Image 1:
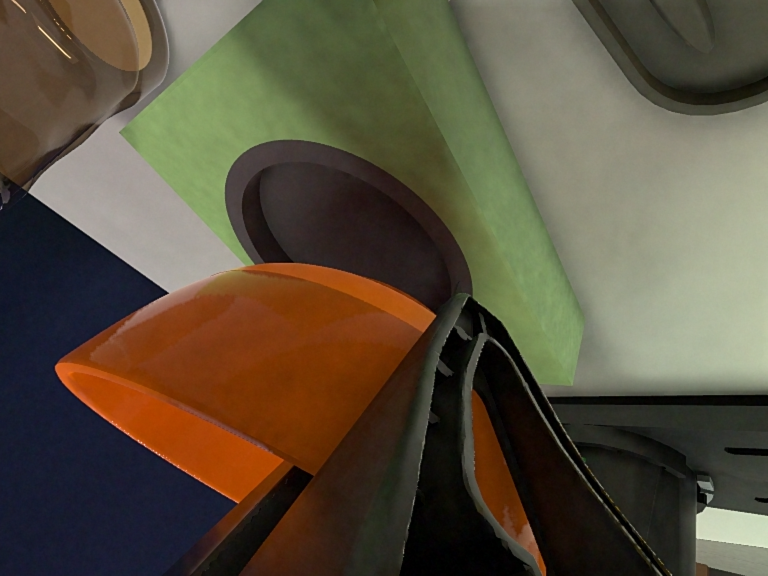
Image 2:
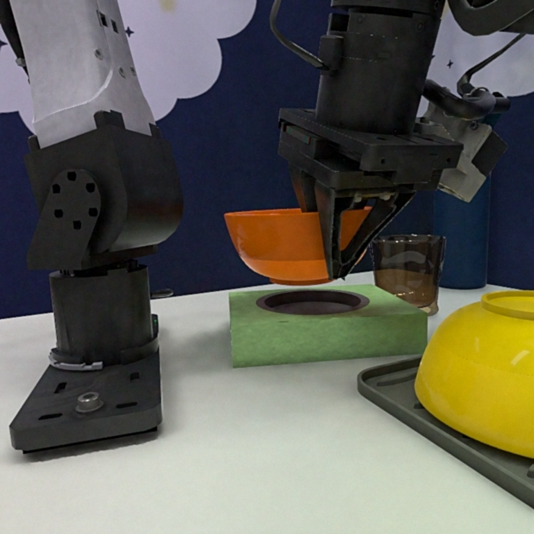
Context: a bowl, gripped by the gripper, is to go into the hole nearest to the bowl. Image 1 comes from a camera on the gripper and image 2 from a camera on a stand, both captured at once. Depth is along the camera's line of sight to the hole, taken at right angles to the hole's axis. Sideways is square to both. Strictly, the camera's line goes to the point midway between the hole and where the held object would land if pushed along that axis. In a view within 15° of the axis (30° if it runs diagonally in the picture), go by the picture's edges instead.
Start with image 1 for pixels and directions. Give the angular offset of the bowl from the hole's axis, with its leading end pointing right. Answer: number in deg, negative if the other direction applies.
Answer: -1
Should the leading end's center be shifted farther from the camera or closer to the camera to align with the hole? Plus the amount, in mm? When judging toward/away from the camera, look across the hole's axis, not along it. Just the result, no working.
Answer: Farther, 11.8 mm
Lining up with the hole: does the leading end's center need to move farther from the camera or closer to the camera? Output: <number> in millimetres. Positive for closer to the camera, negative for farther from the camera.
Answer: -11.8
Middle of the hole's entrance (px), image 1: [341, 262]
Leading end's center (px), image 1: [378, 333]
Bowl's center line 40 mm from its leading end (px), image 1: [315, 454]
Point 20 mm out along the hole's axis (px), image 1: [313, 303]
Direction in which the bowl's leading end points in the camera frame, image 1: [0.40, -0.72, 0.56]
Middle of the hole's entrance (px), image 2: [311, 300]
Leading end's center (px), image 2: [302, 279]
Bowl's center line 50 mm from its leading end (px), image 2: [300, 216]
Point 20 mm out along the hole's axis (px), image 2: [311, 277]
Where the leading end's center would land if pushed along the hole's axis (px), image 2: [303, 307]
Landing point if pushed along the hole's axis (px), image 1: [407, 280]
